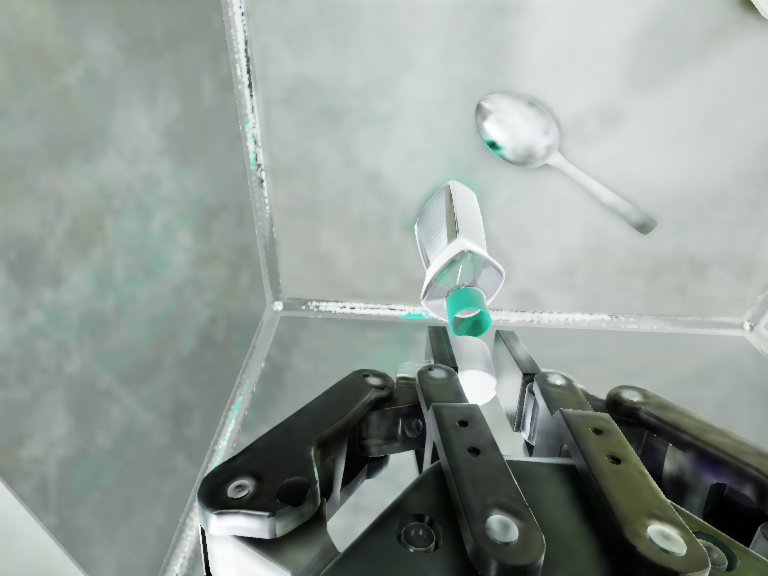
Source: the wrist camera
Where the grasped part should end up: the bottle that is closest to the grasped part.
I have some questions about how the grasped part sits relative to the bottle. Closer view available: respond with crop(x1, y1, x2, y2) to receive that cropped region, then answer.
crop(380, 240, 570, 430)
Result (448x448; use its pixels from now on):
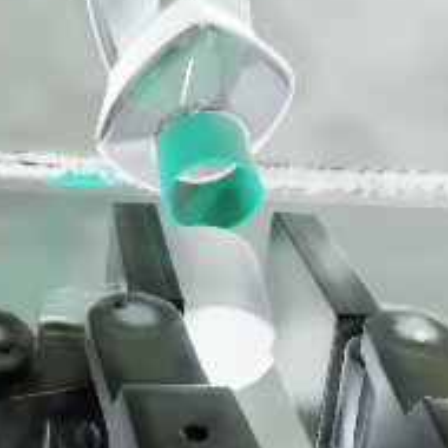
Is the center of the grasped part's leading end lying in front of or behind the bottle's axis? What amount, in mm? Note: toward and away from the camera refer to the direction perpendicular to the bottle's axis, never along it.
7.8 mm in front
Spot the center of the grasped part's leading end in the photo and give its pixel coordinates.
[191, 272]
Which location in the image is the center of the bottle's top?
[212, 197]
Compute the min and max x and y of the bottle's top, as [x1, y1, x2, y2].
[162, 158, 262, 234]
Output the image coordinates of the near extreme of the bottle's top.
[204, 159]
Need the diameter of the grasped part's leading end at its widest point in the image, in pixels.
134
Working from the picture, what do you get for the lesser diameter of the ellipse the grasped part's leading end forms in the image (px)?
90
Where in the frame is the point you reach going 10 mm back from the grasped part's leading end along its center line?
[200, 316]
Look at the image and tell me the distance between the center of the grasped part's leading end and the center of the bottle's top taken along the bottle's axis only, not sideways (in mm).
27.2
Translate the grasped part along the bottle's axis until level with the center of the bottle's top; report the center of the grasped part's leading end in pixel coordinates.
[172, 174]
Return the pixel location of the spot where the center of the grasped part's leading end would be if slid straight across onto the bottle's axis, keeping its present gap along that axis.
[235, 296]
